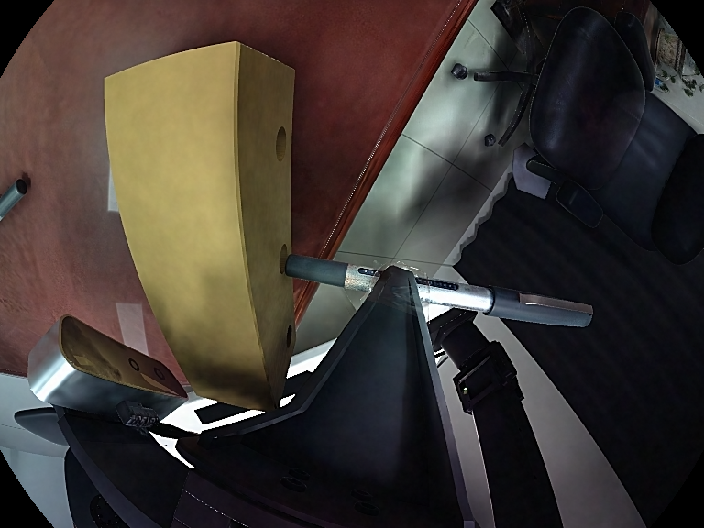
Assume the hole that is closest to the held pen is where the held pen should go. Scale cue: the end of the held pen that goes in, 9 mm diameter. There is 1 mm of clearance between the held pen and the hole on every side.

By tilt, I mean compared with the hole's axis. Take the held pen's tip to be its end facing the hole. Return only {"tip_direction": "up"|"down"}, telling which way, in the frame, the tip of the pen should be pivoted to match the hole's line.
{"tip_direction": "down"}
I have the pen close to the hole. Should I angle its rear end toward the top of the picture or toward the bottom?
Top
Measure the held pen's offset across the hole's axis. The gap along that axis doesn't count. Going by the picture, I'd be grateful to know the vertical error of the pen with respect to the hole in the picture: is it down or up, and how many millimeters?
Down, 1.9 mm
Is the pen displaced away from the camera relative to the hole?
Yes
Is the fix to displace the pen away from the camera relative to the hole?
No
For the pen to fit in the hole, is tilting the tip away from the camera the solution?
No
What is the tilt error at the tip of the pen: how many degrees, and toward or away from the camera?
3° away from the camera
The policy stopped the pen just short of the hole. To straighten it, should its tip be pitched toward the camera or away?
Its tip should be pitched toward the camera.
